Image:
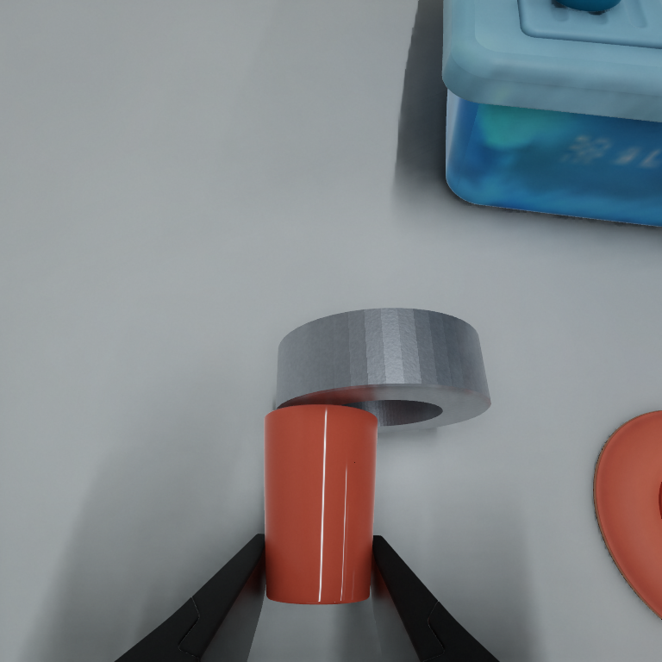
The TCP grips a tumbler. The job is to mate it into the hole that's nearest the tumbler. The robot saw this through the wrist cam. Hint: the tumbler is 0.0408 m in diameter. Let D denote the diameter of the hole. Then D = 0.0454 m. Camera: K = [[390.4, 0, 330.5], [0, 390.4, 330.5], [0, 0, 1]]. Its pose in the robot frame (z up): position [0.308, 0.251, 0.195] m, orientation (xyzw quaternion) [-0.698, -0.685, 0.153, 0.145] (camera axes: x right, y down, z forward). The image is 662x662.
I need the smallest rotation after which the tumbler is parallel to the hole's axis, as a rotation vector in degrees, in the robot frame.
[0, 4, 1]
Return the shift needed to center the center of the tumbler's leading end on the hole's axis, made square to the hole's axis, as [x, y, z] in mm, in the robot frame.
[0.0, 22.2, -4.8]
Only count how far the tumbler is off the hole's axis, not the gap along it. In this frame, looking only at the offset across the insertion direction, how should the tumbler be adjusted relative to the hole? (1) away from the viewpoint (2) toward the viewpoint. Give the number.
1
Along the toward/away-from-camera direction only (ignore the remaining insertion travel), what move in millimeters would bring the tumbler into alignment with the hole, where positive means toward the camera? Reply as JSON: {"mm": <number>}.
{"mm": -5.7}
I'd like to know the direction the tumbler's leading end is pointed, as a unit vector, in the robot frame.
[-1.00, 0.02, -0.06]
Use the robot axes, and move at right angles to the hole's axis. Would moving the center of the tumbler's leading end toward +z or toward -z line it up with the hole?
-z
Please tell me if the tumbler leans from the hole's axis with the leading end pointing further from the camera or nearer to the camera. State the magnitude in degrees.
4 degrees further
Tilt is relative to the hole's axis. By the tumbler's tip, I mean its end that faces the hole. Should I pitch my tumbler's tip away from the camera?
No.
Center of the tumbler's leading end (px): (320, 420)
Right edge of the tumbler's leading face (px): (377, 420)
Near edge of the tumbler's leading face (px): (315, 403)
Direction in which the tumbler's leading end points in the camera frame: [0.00, -0.88, 0.47]
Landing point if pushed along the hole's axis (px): (320, 413)
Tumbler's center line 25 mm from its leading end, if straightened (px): (321, 495)
